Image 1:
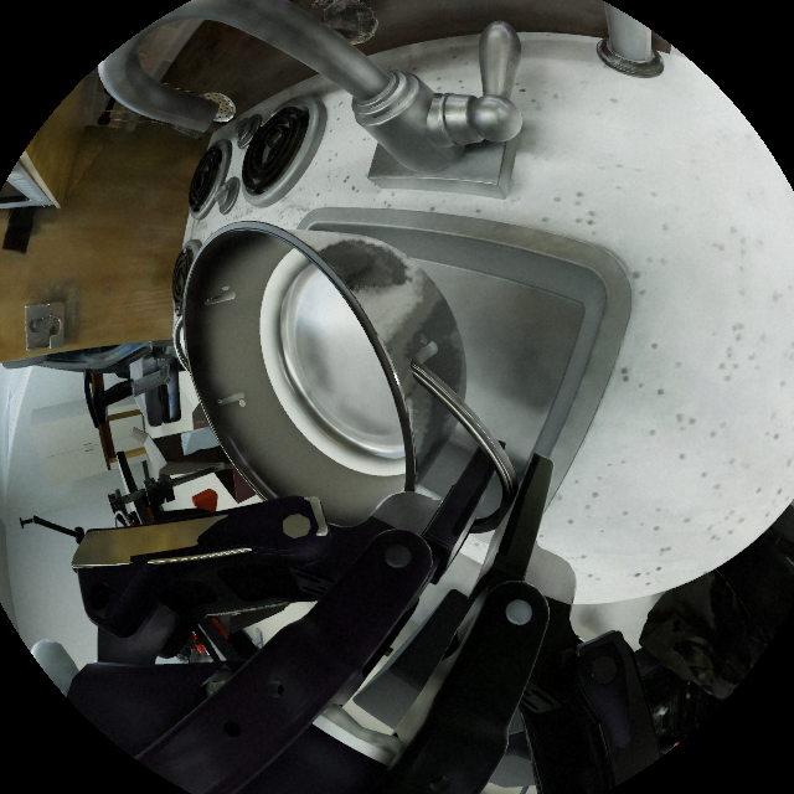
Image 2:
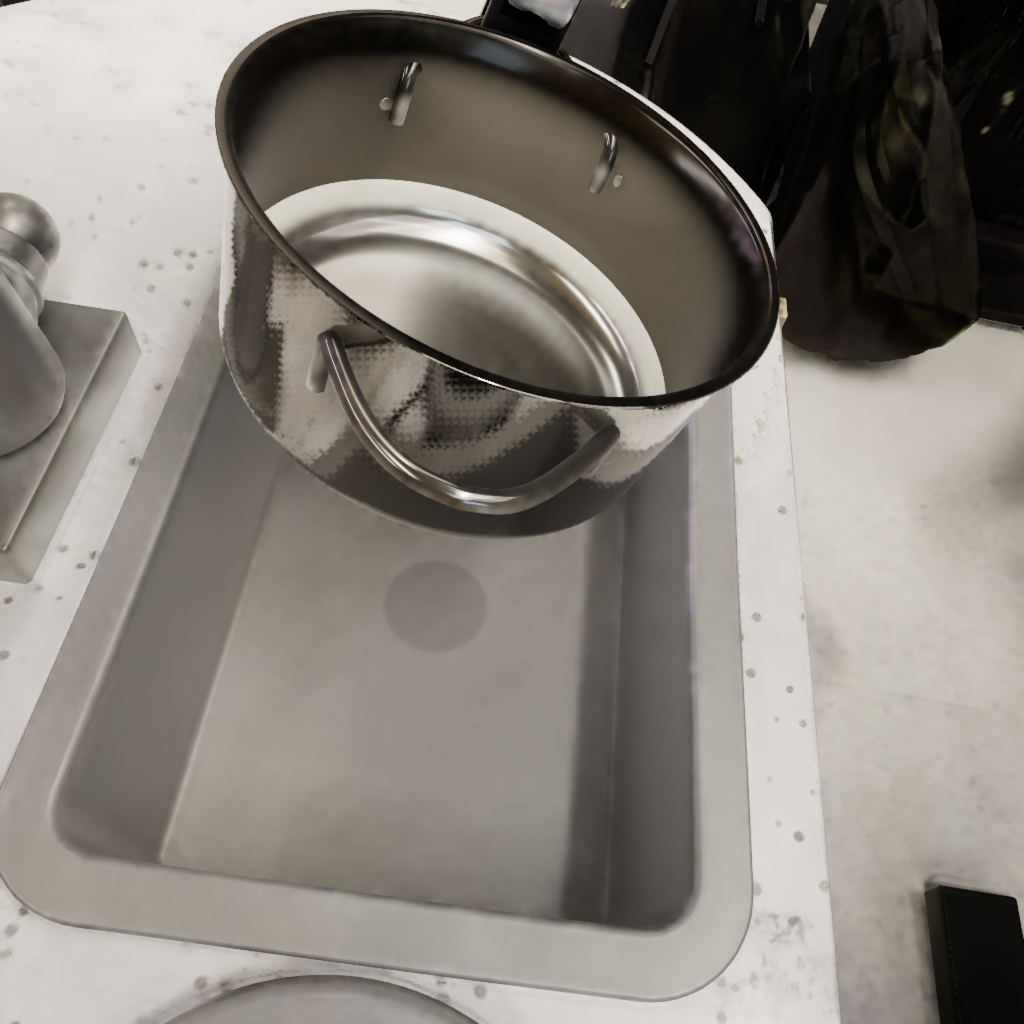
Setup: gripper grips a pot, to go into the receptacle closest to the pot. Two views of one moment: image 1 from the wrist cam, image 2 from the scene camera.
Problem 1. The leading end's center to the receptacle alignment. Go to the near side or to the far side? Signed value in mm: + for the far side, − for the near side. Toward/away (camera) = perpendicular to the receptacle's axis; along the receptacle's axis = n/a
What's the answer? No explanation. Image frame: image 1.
+12
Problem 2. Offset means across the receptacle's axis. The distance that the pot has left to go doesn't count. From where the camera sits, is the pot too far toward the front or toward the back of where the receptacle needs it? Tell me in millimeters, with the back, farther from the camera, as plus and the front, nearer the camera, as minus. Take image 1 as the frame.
-12 mm
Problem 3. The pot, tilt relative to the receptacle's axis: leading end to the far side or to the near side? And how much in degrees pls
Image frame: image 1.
1° to the near side
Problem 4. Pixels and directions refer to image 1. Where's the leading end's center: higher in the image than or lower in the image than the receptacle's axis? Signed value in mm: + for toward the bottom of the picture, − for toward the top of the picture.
+2
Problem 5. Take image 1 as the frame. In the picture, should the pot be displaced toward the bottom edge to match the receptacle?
No
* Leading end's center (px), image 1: [357, 356]
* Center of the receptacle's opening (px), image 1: [392, 351]
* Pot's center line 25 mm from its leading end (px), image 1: [322, 374]
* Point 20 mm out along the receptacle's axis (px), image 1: [373, 352]
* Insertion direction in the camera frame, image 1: [0.55, -0.16, 0.82]
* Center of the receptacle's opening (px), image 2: [440, 506]
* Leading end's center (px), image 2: [443, 370]
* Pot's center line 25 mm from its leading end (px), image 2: [472, 302]
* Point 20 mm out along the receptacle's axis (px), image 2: [443, 468]
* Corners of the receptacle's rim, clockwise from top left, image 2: [276, 228], [691, 294], [695, 940], [34, 850]
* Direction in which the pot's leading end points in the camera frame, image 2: [-0.34, 0.56, 0.75]
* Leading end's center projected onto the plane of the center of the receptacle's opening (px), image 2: [436, 474]
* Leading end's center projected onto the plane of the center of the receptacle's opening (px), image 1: [408, 352]
